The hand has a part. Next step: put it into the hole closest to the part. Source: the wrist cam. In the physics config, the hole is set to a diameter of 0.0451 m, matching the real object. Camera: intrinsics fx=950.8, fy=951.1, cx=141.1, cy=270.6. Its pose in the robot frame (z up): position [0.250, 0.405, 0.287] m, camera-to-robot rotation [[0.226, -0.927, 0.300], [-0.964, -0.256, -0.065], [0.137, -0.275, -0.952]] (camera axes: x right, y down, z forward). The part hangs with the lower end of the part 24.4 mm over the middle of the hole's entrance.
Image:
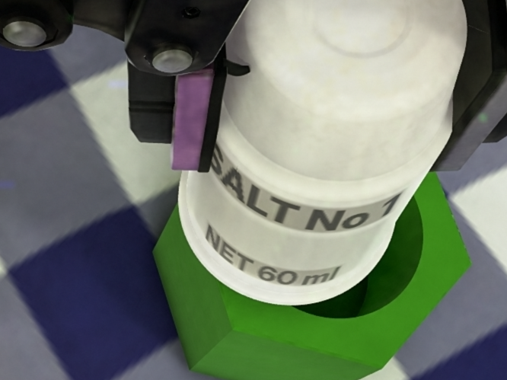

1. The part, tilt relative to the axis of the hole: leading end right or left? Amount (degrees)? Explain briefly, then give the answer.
Leading end at [286, 201]
50 mm back along its center line: [331, 82]
If it were straight, that would be at [376, 91]
The difference has a component of 43.1 px left
At about 6.2 px/mm, that's 43.1 / 6.2 = 7.0 mm
Its upper end leans asin(7.0 / 50) = 8° that way, so its leading end points right
So: Right, 8°
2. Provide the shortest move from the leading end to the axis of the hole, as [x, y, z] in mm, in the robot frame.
[8.2, -16.7, 0.0]
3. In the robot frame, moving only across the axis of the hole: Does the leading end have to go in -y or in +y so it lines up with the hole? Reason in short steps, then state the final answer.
Move right ≈ 18.1 mm, along [0.23, -0.97, 0.00]
Move down in the image ≈ -4.2 mm, along [-0.97, -0.23, 0.00]
y: 18.1 × -0.97 + -4.2 × -0.23 = -16.6 mm
So: -y
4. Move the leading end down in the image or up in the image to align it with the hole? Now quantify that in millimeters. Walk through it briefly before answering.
Leading end at [286, 201], hole at [331, 224]
Gap along the axis ≈ 24.4 mm
Pushed straight in, it lands at [256, 238]
Its miss has a component of 17.3 px down in the image
Scale that way ≈ 4.1 px/mm
Offset = 17.3 / 4.1 = 4.2 mm
So: Up, 4.2 mm
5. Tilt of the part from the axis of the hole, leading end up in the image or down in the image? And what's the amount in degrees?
Down, 2°
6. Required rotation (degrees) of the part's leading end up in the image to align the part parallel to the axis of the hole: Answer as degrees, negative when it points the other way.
2
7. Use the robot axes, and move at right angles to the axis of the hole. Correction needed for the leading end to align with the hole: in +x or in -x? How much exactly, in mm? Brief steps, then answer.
Move right ≈ 18.1 mm, along [0.23, -0.97, 0.00]
Move down in the image ≈ -4.2 mm, along [-0.97, -0.23, 0.00]
x: 18.1 × 0.23 + -4.2 × -0.97 = 8.2 mm
So: +x, 8.2 mm
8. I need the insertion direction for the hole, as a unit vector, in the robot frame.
[0.00, 0.00, -1.00]
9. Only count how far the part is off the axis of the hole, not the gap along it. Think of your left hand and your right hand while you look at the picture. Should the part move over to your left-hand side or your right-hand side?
It should move over to the right-hand side.
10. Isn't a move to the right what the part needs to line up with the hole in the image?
Yes
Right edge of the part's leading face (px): [393, 201]
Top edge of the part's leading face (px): [281, 104]
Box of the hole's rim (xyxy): [237, 135, 422, 318]
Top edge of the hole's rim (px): [325, 135]
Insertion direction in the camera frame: [-0.14, 0.27, 0.95]
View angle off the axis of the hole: 27°
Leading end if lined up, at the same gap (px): [369, 187]
